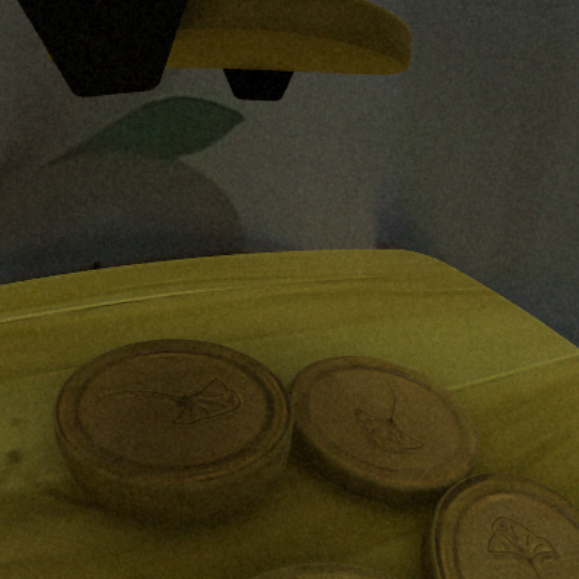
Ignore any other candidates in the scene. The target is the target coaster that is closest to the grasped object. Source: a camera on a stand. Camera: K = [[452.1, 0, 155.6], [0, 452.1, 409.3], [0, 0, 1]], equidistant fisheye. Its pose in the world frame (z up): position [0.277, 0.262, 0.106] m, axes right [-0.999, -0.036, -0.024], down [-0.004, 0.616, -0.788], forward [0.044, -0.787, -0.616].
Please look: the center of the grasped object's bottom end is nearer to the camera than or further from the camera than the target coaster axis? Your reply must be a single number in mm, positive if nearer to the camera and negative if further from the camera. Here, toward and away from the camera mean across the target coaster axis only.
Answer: 7.2
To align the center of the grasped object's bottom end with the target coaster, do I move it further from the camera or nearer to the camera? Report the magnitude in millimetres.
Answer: Further, 7.2 mm
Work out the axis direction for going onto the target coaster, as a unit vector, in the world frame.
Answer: [0.00, 0.00, -1.00]
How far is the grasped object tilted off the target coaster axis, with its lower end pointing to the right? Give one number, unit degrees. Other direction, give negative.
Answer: 0.8
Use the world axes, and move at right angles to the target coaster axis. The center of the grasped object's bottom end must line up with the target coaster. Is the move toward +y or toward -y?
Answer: -y
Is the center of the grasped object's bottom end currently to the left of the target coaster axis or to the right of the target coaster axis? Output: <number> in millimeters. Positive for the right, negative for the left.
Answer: 13.7
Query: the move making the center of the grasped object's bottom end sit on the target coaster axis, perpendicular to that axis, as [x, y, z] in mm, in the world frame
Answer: [13.3, -7.9, 0.0]
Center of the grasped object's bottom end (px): (228, 55)
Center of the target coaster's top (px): (173, 396)
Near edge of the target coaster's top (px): (164, 487)
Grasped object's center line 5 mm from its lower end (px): (228, 35)
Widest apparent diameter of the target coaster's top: 241 px
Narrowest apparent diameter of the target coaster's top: 149 px
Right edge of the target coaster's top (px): (294, 400)
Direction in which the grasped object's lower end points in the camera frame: [0.04, 0.78, 0.62]
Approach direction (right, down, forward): [0.02, 0.79, 0.62]
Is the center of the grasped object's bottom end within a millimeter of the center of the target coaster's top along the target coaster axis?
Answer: No
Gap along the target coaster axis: 100.6 mm
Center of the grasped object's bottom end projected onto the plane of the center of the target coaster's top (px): (215, 411)
